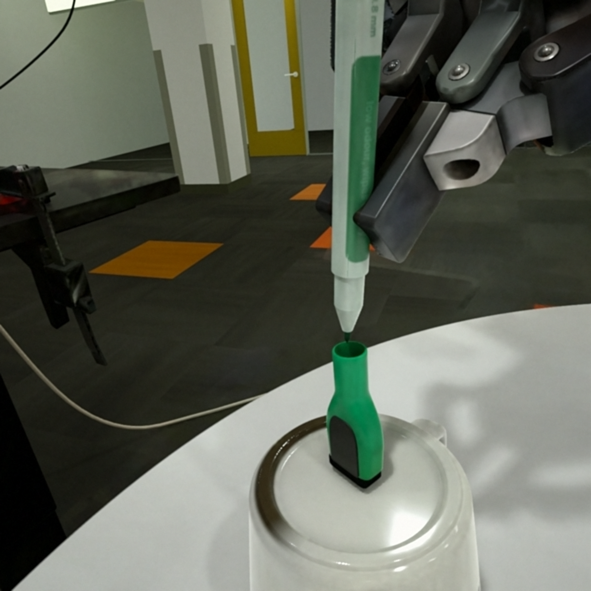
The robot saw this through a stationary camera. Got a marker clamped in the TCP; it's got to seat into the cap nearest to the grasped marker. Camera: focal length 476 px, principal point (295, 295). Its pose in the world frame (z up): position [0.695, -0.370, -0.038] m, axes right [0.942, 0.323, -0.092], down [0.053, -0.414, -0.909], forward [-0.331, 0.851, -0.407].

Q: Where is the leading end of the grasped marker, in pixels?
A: (346, 343)

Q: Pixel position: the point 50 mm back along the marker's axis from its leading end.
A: (353, 181)

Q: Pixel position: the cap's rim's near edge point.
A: (350, 357)

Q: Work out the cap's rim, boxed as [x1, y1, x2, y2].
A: [334, 341, 364, 357]

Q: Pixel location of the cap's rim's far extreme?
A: (349, 341)

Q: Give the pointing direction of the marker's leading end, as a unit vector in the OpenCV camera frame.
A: [0.02, 0.87, 0.49]

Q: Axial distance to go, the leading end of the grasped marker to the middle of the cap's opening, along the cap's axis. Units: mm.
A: 1.9 mm

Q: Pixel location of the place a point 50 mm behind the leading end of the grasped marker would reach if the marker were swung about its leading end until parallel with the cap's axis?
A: (337, 178)

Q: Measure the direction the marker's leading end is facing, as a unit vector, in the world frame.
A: [-0.10, 0.06, -0.99]

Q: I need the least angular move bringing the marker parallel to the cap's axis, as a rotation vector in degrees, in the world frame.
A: [-4, -6, 0]

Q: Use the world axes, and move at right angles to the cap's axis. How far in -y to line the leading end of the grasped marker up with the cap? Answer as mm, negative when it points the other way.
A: 0.3

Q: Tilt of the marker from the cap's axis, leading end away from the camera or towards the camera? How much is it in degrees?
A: Away, 5.0°

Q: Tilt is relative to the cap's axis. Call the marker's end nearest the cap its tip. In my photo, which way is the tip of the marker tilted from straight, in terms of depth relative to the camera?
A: Away from the camera
